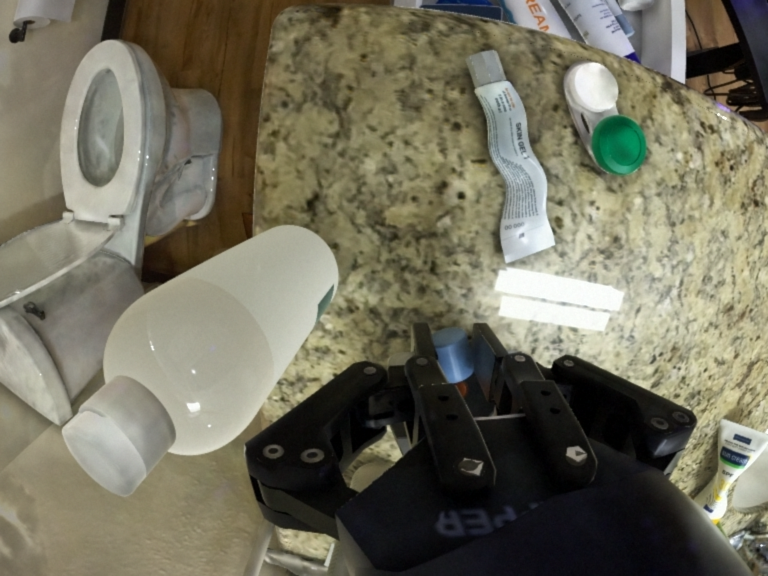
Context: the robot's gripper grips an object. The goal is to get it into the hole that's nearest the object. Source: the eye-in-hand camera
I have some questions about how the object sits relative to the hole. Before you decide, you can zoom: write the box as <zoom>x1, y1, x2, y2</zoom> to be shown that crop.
<zoom>410, 310, 530, 430</zoom>
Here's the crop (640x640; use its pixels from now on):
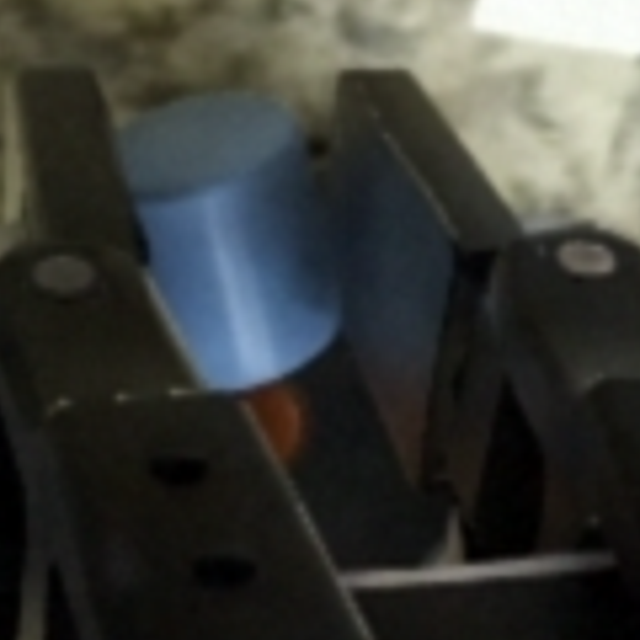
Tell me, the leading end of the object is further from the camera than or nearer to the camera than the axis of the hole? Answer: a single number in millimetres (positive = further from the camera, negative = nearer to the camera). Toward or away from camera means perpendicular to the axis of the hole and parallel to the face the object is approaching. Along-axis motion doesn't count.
2.6
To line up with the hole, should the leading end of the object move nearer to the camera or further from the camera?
Nearer
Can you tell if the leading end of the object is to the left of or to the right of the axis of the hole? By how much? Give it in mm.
Right, 7.2 mm
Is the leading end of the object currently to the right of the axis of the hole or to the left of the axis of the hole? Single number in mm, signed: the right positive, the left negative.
7.2
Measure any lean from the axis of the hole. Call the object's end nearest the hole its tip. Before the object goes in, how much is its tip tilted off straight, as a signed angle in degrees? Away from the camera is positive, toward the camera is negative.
-3°
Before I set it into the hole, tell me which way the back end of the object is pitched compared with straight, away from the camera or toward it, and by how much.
Away from the camera by 3°
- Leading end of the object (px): (236, 329)
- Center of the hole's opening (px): (184, 442)
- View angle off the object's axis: 60°
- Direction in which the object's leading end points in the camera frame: [0.29, 0.92, 0.24]
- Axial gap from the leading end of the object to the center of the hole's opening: 9.0 mm
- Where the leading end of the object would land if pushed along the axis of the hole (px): (255, 406)
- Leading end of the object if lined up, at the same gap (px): (164, 365)
